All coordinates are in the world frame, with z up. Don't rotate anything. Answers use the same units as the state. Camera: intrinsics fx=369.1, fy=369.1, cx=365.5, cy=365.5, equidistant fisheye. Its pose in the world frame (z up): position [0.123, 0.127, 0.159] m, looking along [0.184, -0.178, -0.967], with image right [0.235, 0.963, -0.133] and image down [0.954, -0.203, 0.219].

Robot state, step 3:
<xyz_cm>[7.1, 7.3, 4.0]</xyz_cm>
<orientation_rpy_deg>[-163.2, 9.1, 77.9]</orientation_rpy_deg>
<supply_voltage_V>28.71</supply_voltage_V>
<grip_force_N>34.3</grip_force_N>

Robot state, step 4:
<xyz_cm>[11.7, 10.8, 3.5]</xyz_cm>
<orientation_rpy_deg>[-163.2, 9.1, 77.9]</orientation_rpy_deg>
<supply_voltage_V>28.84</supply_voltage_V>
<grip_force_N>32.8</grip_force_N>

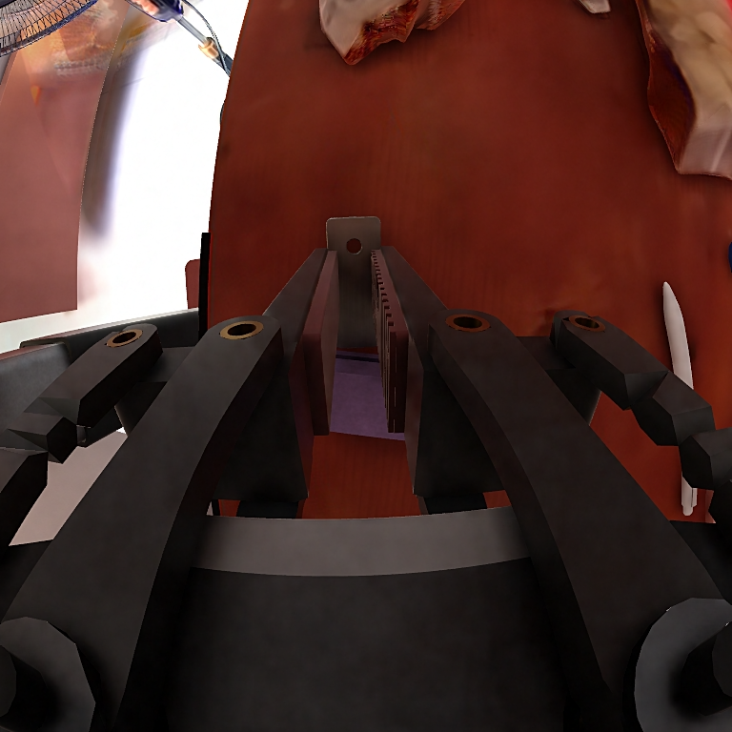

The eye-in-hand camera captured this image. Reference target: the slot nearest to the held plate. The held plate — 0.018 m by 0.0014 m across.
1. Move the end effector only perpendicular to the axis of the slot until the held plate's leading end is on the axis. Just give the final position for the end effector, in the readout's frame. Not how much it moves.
[11.9, 10.9, 4.0]

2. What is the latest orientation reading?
[-163.2, 9.1, 77.9]
